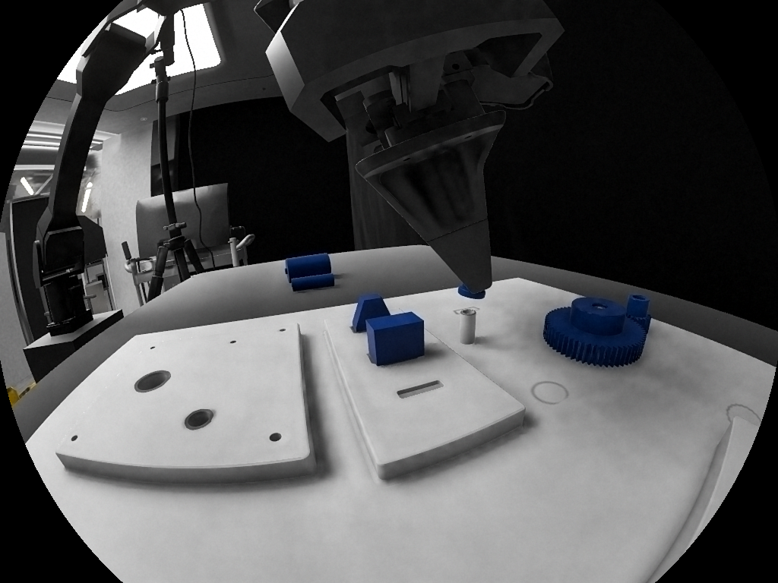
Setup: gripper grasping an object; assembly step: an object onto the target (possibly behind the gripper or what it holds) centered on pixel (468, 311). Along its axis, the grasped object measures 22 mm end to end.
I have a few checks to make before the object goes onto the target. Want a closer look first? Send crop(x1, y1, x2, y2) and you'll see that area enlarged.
crop(430, 260, 530, 360)
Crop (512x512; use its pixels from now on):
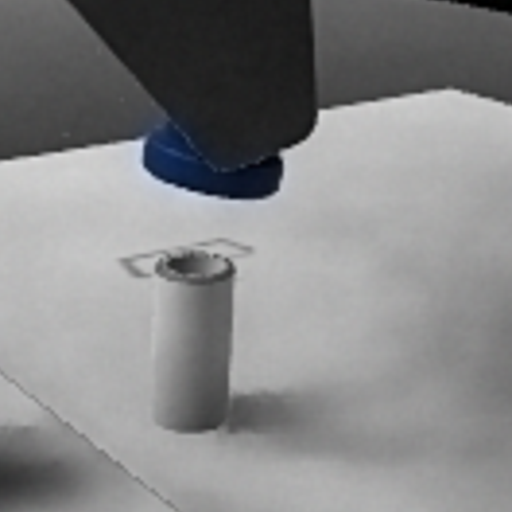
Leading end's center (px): [209, 177]
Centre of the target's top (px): [195, 264]
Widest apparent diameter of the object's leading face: 141 px
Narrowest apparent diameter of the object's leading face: 36 px
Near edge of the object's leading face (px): [209, 197]
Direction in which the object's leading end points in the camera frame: [-0.12, 0.95, 0.28]
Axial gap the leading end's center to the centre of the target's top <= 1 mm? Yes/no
No
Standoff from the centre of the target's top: 8.5 mm
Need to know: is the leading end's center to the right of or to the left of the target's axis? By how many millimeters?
Right, 1.3 mm
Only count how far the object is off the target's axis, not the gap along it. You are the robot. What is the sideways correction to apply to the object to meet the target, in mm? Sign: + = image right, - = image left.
-1.3 mm
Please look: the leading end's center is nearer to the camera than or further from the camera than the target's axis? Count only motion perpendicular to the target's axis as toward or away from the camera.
Further
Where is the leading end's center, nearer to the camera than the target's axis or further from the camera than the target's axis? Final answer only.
Further
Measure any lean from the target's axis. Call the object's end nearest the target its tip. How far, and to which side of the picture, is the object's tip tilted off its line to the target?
10.2° to the left
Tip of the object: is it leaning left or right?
Left.
